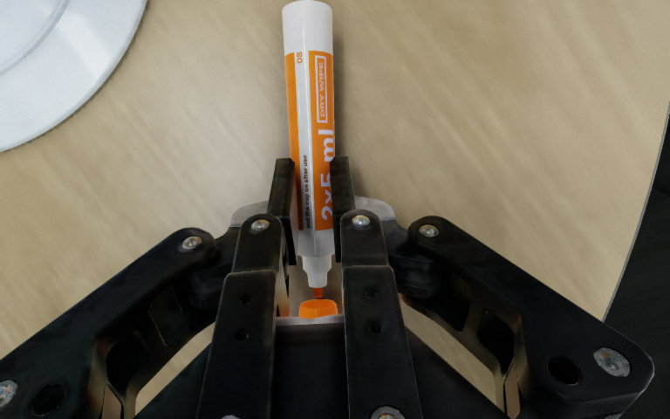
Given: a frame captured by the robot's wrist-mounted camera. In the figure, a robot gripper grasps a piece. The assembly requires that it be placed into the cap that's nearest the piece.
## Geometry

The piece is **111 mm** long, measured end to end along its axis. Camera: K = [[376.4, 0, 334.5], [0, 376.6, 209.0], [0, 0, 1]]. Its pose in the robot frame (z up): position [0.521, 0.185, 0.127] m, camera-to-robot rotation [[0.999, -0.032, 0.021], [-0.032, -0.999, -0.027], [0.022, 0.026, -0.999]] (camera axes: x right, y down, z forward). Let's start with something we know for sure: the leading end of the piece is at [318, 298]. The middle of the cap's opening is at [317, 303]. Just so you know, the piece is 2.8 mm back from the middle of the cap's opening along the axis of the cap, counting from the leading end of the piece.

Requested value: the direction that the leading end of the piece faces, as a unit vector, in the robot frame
[0.00, -1.00, -0.09]
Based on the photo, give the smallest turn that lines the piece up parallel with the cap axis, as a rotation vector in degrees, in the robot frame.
[-5, 0, 0]
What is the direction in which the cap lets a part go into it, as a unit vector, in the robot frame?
[0.00, -1.00, 0.00]
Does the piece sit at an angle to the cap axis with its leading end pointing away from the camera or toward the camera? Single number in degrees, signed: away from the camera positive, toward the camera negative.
5
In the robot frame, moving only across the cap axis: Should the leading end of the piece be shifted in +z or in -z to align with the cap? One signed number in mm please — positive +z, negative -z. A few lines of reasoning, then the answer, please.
Move right ≈ -0.2 mm, along [1.00, 0.00, -0.03]
Move away from the camera ≈ 2.1 mm, along [-0.03, 0.00, -1.00]
z: -0.2 × -0.03 + 2.1 × -1.0 = -2.1 mm
Answer: -2.1
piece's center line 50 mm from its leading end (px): [313, 174]
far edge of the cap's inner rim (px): [317, 299]
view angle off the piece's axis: 70 degrees
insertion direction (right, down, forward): [0.03, 1.00, 0.03]
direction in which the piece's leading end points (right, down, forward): [0.03, 0.99, 0.11]
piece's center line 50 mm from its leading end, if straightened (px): [314, 174]
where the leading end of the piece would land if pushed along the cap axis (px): [318, 305]
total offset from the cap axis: 2.1 mm
